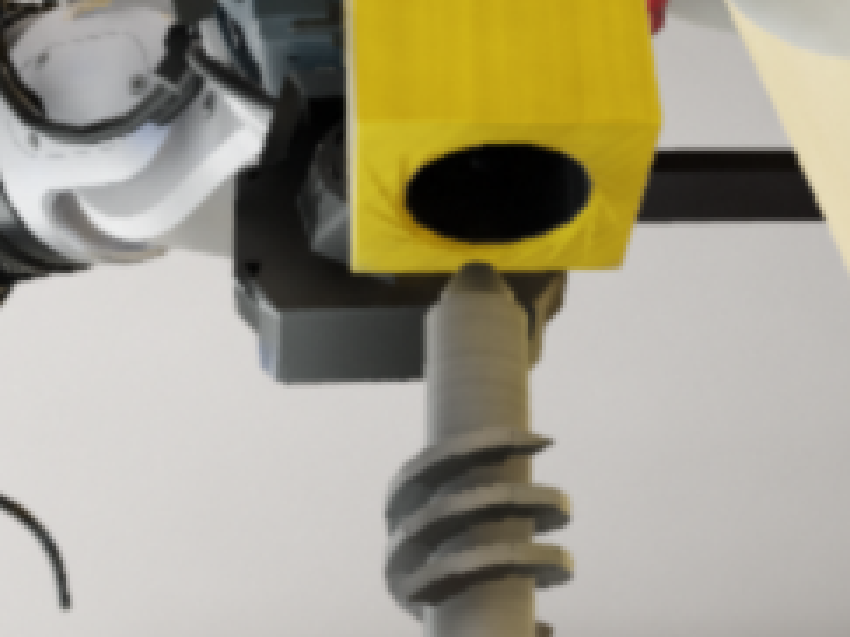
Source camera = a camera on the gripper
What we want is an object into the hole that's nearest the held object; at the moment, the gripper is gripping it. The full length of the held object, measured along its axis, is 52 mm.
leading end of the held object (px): x=476, y=268
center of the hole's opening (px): x=497, y=200
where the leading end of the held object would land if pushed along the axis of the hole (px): x=473, y=230
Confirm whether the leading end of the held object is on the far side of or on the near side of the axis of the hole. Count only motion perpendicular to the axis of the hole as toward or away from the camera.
far side
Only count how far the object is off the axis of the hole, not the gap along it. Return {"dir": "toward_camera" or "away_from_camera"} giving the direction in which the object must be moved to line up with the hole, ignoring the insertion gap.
{"dir": "toward_camera"}
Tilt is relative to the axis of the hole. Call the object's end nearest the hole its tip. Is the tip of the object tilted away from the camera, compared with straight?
Yes
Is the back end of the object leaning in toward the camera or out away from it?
toward
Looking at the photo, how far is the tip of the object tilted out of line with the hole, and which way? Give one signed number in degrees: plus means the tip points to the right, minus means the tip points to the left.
4°
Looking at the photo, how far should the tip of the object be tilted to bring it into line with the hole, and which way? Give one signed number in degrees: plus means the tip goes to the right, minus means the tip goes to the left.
-4°
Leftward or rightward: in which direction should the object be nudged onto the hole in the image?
Rightward
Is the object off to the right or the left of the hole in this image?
The left
